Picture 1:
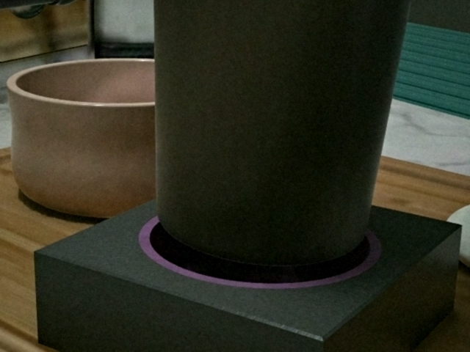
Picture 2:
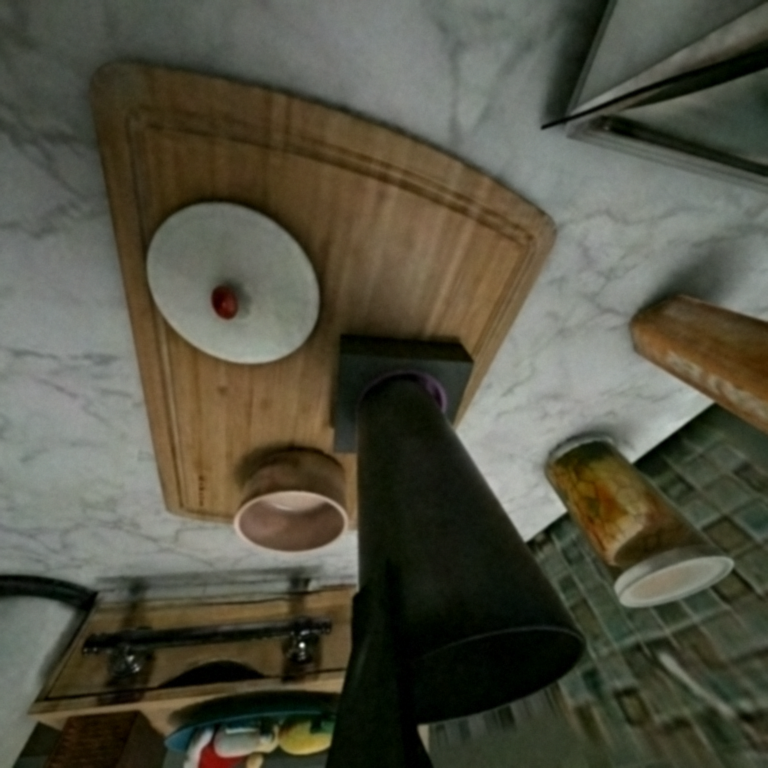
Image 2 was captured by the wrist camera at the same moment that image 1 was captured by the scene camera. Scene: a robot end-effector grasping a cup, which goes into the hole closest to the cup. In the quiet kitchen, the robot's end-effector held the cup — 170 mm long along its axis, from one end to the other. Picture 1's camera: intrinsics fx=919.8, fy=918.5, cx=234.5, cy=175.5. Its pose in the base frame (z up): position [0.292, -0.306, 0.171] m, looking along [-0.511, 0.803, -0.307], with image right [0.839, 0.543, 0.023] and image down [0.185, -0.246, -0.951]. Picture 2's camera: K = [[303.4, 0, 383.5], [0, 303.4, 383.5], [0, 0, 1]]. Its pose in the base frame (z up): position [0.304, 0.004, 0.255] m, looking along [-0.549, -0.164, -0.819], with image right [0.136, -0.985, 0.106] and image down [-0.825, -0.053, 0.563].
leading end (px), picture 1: (260, 221)
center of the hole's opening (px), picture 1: (259, 238)
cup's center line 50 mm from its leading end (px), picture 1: (272, 81)
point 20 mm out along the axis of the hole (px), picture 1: (261, 182)
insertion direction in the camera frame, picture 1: [-0.02, 0.95, 0.31]
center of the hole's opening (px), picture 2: (401, 410)
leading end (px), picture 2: (396, 415)
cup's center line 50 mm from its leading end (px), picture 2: (408, 457)
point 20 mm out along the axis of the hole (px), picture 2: (405, 426)
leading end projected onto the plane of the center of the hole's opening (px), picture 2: (395, 412)
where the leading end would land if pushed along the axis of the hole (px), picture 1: (260, 233)
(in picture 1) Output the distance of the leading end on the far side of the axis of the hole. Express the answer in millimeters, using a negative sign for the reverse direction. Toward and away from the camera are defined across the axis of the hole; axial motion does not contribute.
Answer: +5
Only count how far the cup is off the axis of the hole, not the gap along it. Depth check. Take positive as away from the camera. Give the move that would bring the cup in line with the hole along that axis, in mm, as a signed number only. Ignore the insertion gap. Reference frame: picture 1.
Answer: -5
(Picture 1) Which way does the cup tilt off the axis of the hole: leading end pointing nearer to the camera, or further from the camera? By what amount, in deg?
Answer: further, 3 deg
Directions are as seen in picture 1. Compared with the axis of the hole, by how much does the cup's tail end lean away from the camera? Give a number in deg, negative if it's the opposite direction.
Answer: -3
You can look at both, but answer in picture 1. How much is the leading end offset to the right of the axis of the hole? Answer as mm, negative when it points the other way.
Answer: 0
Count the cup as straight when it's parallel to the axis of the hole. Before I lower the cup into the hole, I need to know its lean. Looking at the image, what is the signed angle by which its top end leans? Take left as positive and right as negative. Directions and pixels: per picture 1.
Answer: -3°
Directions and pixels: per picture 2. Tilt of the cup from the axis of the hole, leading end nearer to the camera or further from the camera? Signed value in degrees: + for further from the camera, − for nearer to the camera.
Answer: +3
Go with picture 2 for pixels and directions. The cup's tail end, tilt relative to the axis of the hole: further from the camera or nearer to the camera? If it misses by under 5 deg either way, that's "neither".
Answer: neither
